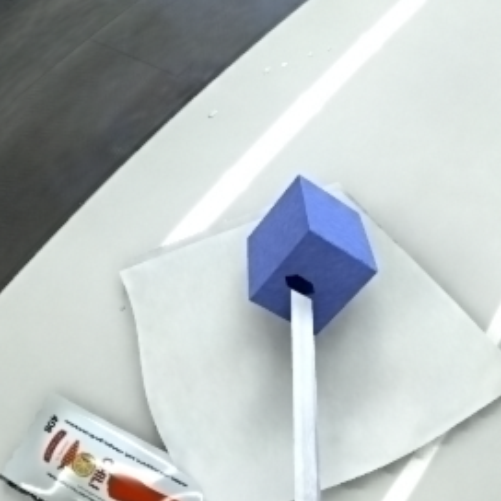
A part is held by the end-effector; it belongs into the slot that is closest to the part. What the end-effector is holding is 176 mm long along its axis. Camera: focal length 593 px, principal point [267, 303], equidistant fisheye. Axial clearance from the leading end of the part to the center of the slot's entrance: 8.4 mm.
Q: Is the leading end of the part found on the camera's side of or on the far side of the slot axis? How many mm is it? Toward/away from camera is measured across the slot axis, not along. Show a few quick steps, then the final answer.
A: Leading end at [301, 294], slot at [300, 284]
Gap along the axis ≈ 8.4 mm
Pushed straight in, it lands at [299, 279]
Its miss has a component of 5.3 px towards the camera
Scale that way ≈ 2.36 px/mm
Offset = 5.3 / 2.36 = 2.2 mm
So: camera's side, 2.2 mm
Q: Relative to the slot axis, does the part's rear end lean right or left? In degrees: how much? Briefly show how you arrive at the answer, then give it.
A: Leading end at [301, 294]
50 mm back along its center line: [305, 423]
If it were straight, that would be at [316, 408]
The difference has a component of 13.2 px left
At about 3.7 px/mm, that's 13.2 / 3.7 = 3.6 mm
Its rear end leans asin(3.6 / 50) = 4° that way, so its leading end points right
So: left, 4°
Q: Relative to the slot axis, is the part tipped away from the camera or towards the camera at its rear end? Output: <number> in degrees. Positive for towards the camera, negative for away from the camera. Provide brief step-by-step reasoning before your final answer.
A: Leading end at [301, 294]
50 mm back along its center line: [305, 423]
If it were straight, that would be at [316, 408]
The difference has a component of 15.2 px away from the camera
At about 2.4 px/mm, that's 15.2 / 2.4 = 6.3 mm
Its rear end leans asin(6.3 / 50) = 7° that way, so its leading end points towards the camera
So: -7
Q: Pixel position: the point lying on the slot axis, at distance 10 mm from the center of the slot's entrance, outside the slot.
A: [302, 302]
